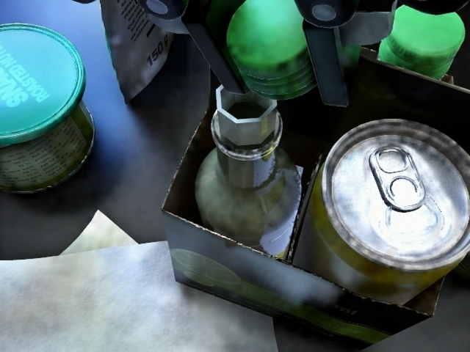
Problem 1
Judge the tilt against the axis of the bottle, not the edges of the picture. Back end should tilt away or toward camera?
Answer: away

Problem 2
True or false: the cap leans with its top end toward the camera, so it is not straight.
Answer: True

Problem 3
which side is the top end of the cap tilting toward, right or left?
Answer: left

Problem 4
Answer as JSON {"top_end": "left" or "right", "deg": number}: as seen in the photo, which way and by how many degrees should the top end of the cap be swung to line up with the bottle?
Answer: {"top_end": "right", "deg": 16}

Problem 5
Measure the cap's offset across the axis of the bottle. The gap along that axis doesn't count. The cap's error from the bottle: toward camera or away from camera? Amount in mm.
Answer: Toward camera, 1.4 mm.

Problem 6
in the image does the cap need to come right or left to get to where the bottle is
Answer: left

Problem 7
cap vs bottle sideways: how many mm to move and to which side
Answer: 11.6 mm, left
